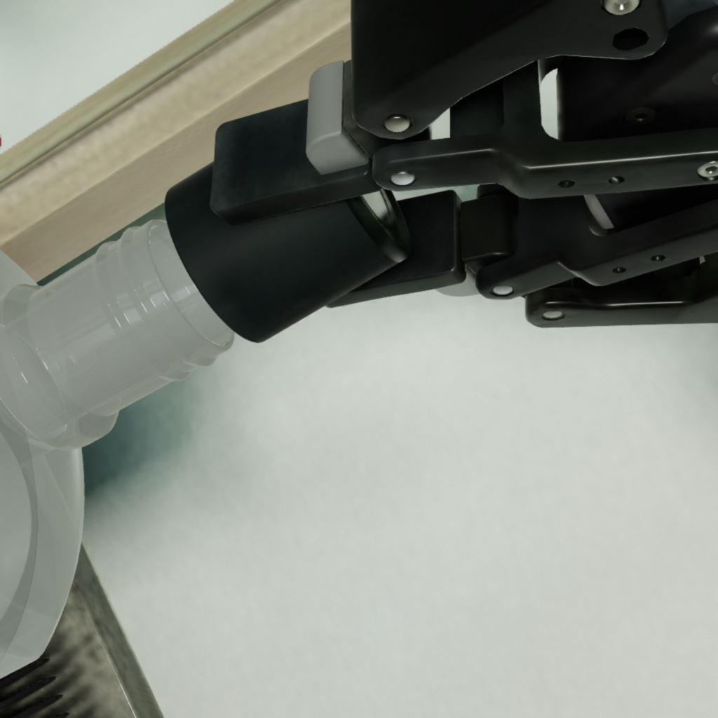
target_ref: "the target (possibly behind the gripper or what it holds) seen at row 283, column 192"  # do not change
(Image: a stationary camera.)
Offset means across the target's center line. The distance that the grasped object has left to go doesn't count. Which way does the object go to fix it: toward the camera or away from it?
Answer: Toward the camera, 3.5 mm.
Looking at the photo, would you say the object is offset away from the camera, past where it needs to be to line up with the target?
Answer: Yes
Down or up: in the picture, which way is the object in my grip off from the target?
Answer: up
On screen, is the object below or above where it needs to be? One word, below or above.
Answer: above
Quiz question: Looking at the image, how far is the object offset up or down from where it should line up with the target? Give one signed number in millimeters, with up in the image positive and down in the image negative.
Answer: +0.7 mm
